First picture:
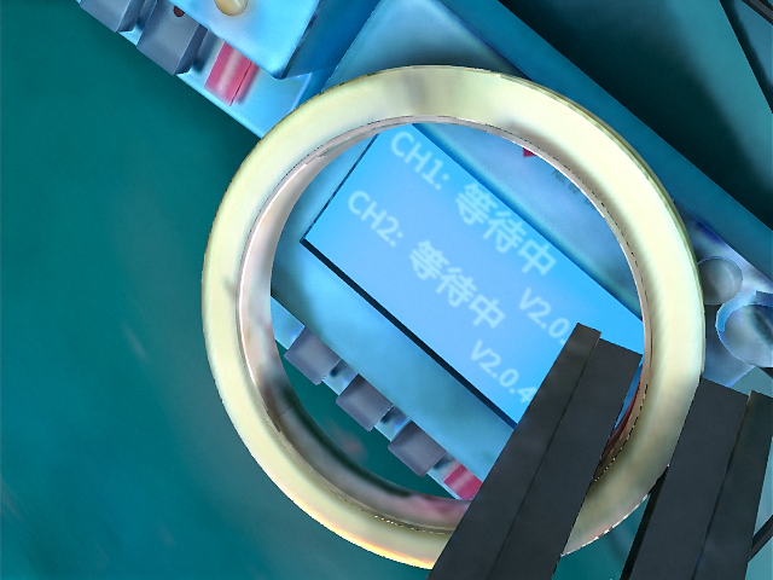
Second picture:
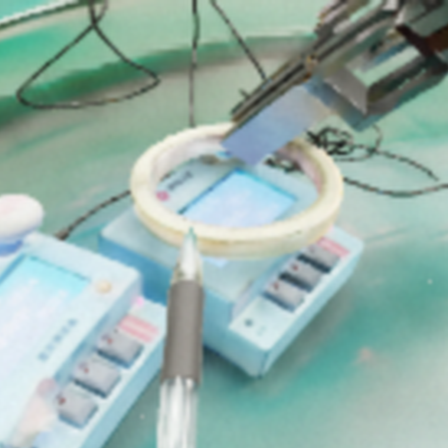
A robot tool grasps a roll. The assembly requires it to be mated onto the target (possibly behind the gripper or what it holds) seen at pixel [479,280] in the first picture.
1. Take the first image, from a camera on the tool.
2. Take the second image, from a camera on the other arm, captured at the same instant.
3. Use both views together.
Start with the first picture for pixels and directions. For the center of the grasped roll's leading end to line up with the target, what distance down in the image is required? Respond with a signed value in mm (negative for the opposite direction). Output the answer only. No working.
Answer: -3.5
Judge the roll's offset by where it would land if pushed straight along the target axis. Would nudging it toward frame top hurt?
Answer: No
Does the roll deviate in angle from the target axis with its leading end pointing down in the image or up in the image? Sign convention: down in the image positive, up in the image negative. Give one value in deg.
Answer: +7
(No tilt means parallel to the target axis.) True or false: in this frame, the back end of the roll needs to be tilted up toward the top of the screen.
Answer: False
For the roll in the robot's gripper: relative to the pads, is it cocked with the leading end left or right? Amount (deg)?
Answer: 4 degrees left
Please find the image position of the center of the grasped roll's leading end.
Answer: [443, 319]
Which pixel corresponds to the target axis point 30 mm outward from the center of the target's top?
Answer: [437, 335]
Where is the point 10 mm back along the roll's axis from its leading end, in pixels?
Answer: [428, 333]
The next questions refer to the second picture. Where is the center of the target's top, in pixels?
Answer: [225, 210]
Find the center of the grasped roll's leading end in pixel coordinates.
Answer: [236, 193]
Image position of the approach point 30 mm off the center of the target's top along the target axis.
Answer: [232, 163]
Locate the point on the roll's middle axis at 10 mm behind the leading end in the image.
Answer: [236, 177]
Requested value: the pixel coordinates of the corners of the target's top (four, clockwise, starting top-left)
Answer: [95, 233], [218, 142], [340, 200], [233, 303]
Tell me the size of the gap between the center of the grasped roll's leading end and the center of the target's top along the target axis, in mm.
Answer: 14.3
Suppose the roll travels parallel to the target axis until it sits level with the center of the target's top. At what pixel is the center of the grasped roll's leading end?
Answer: [232, 215]
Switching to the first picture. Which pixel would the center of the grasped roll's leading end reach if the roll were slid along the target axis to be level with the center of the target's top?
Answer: [463, 294]
